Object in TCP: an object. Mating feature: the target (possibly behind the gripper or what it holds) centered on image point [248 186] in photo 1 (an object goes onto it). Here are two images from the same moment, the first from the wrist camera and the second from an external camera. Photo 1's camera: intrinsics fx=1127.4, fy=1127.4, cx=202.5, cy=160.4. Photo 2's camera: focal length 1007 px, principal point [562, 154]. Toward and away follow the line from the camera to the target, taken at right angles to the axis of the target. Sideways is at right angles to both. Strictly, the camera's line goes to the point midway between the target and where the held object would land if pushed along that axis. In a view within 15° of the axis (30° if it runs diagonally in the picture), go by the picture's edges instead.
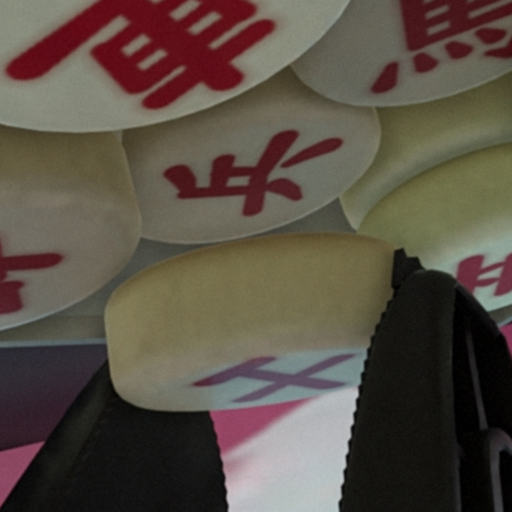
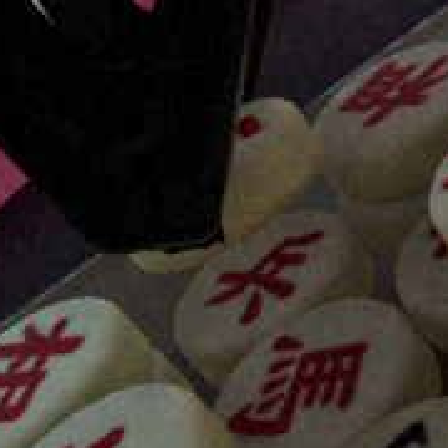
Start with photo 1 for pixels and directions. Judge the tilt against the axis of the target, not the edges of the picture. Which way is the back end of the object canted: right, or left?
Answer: It's canted left.
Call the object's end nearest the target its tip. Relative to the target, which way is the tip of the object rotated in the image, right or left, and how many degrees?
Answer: Right, 7 degrees
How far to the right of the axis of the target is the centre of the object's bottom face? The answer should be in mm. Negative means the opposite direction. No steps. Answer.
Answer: -1.5
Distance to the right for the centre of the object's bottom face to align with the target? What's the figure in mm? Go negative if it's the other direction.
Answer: 1.5
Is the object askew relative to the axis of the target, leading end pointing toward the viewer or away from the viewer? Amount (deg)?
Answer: Toward, 5°
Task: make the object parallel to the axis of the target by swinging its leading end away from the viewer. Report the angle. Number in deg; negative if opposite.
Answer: 5
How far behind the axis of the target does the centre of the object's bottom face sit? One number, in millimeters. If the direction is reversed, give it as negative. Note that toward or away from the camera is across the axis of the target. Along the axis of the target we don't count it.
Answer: -2.9
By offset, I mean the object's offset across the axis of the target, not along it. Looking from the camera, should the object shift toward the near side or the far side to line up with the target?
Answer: Far side
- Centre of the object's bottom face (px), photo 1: [256, 276]
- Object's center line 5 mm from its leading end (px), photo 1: [265, 333]
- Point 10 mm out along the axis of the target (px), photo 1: [277, 285]
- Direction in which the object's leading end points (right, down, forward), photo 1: [-0.14, -0.92, 0.36]
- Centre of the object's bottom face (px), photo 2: [236, 209]
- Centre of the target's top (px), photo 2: [256, 273]
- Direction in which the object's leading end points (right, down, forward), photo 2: [0.43, 0.80, 0.41]
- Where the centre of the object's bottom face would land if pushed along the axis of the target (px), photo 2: [278, 262]
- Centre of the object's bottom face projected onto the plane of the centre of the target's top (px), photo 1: [227, 178]
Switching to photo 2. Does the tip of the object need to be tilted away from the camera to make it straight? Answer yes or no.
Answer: yes
